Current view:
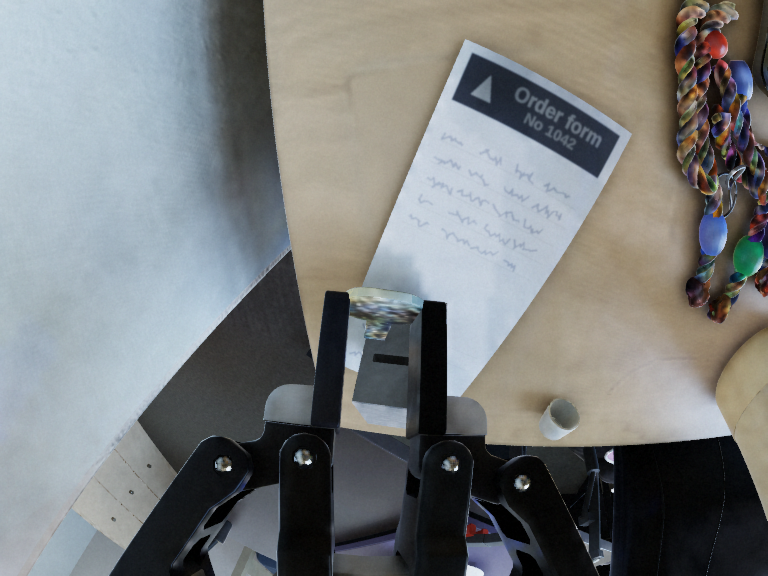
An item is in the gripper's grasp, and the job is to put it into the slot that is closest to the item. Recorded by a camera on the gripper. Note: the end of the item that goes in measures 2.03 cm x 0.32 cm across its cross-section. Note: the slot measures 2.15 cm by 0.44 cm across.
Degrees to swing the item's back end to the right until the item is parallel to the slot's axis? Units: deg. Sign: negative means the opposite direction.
-8

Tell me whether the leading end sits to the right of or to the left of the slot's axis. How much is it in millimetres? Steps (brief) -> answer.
Leading end at (374, 335), slot at (395, 360)
Gap along the axis ≈ 27.1 mm
Pushed straight in, it lands at (382, 360)
Its miss has a component of 12.2 px to the left
Scale that way ≈ 2.13 px/mm
Offset = 12.2 / 2.13 = 5.7 mm
=> 5.7 mm left

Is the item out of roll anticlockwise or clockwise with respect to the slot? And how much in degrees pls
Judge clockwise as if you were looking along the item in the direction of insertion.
3 deg anticlockwise

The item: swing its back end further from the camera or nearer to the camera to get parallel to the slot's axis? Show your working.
Leading end at (374, 335)
50 mm back along its center line: (387, 298)
If it were straight, that would be at (350, 258)
The difference has a component of 42.9 px nearer to the camera
At about 2.85 px/mm, that's 42.9 / 2.85 = 15.1 mm
Its back end leans asin(15.1 / 50) = 18° that way, so its leading end points further from the camera
=> further

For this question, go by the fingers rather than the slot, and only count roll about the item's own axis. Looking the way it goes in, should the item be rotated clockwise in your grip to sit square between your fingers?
No

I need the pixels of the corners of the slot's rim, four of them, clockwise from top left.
(373, 353), (418, 358), (417, 366), (372, 361)

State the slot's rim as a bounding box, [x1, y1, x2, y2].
[372, 353, 418, 366]

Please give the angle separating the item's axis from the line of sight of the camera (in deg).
12

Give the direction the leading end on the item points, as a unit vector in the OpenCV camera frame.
[-0.09, 0.33, 0.94]

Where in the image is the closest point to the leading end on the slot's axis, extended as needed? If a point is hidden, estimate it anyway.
(389, 334)
